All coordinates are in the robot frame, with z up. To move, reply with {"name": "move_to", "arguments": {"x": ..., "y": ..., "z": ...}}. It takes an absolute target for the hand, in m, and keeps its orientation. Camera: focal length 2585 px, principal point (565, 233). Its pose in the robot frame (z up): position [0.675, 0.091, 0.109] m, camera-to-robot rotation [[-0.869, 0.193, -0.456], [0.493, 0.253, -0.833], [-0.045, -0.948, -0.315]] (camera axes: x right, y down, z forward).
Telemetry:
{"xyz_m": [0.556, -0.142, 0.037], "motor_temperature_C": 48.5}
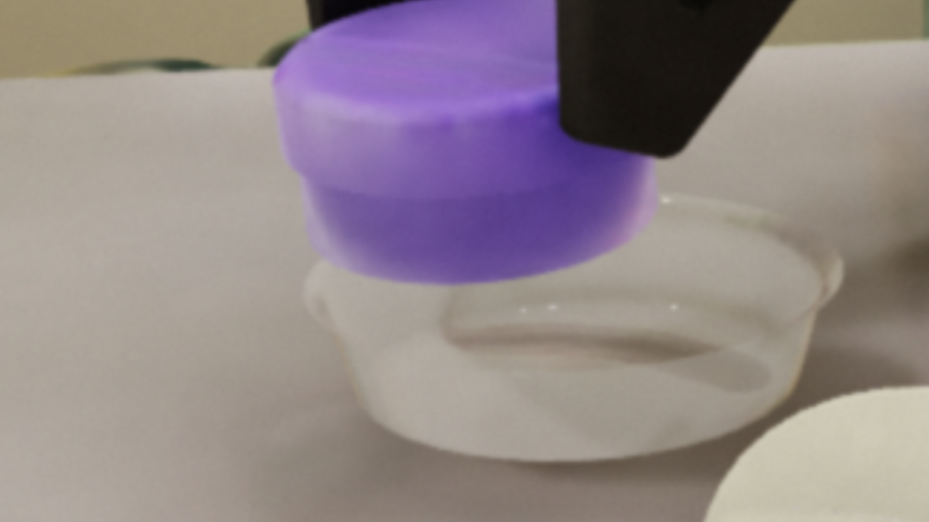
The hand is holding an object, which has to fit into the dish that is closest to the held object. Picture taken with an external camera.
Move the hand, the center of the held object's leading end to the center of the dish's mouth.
{"name": "move_to", "arguments": {"x": 0.542, "y": -0.147, "z": 0.026}}
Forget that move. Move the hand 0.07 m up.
{"name": "move_to", "arguments": {"x": 0.556, "y": -0.142, "z": 0.107}}
